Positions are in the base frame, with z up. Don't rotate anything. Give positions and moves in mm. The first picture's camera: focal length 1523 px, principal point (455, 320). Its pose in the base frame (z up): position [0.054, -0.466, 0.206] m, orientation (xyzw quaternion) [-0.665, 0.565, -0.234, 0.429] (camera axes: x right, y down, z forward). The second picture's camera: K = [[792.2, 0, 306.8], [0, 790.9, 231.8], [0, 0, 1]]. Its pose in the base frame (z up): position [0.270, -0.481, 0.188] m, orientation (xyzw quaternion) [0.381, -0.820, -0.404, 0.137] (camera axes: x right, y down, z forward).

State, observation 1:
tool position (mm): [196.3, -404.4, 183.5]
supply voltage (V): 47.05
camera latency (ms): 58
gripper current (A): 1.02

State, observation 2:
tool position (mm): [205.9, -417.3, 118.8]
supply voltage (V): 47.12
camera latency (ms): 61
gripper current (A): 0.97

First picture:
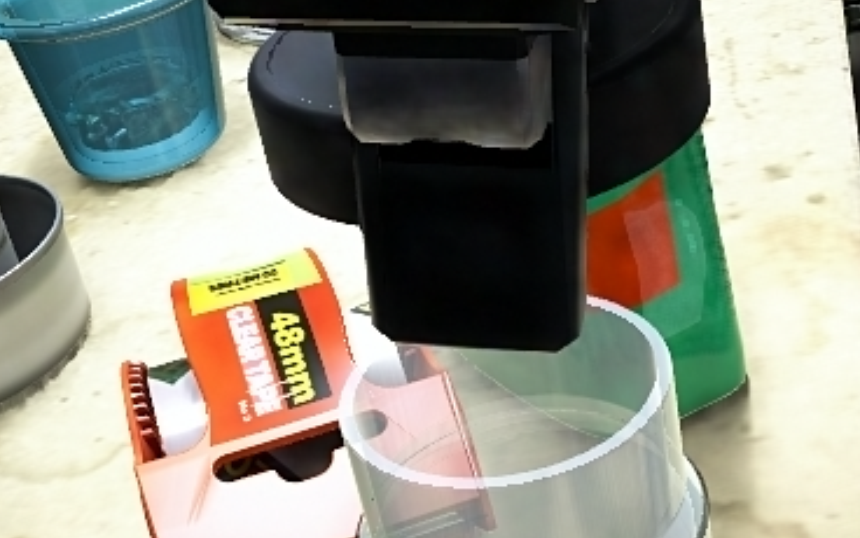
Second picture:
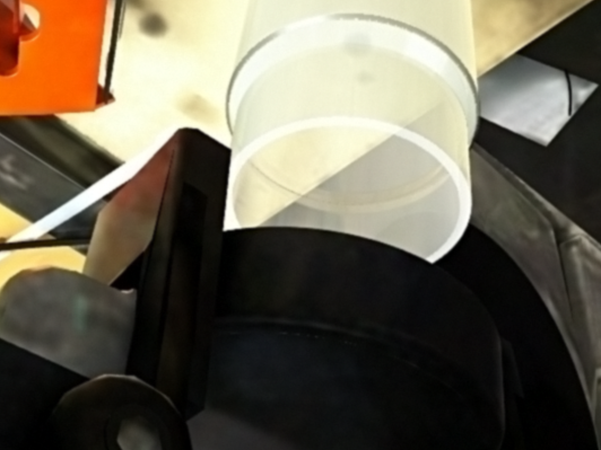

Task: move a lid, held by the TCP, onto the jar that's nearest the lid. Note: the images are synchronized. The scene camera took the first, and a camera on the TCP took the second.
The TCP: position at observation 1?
[196.3, -404.4, 183.5]
